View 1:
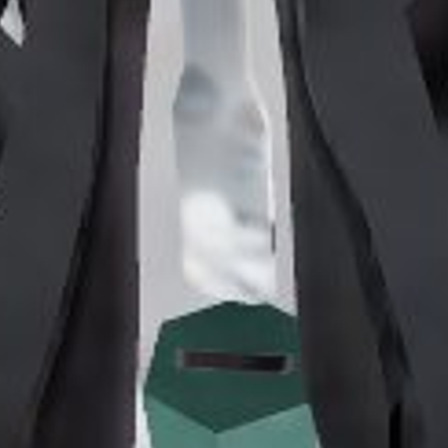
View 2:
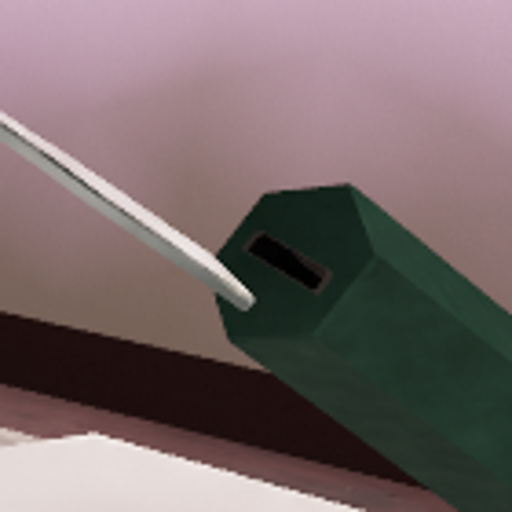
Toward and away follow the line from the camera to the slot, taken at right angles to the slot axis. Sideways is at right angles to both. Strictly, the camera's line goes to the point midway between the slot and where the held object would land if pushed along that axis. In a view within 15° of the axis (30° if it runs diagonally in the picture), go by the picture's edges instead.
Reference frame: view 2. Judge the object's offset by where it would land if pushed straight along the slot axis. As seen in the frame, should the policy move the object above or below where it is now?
Above

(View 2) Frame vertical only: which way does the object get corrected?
Toward the top

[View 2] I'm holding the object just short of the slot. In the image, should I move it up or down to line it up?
up

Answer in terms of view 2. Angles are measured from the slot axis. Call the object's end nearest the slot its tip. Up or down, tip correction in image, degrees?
Down 2°

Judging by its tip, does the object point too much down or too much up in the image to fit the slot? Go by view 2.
up

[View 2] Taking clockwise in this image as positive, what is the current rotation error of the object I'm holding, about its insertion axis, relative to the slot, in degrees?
+10°

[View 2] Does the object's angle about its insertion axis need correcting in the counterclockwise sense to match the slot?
Yes.

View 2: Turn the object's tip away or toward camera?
away

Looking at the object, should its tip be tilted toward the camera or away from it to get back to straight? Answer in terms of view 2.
away

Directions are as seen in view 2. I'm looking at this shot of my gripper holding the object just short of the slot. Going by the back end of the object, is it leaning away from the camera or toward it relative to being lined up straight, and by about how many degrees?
Away from the camera, 3°
